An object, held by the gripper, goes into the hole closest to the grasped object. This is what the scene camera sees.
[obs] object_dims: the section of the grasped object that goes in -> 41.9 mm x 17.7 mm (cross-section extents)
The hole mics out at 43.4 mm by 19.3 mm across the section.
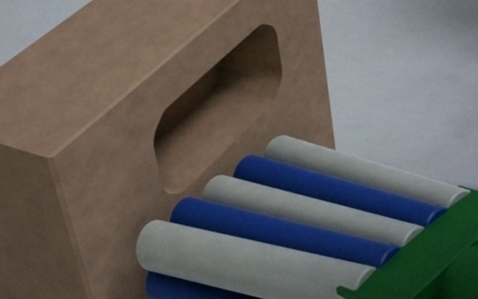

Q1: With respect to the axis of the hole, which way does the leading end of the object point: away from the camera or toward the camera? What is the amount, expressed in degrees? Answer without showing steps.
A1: 11 degrees away
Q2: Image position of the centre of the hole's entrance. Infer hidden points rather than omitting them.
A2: [222, 105]
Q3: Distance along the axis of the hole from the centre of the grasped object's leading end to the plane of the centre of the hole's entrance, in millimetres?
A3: 11.2 mm
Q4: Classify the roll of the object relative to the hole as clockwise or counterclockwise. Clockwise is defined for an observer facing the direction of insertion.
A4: clockwise
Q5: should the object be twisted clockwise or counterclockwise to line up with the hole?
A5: counterclockwise
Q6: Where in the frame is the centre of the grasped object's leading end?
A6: [219, 213]
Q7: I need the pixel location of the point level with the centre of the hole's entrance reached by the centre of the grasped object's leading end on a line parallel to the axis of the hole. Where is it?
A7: [171, 199]
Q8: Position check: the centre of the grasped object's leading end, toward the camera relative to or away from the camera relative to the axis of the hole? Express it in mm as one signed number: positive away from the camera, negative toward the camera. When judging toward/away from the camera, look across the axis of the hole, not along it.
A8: -8.8
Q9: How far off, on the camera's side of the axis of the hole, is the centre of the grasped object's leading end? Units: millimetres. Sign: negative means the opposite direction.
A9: 8.8
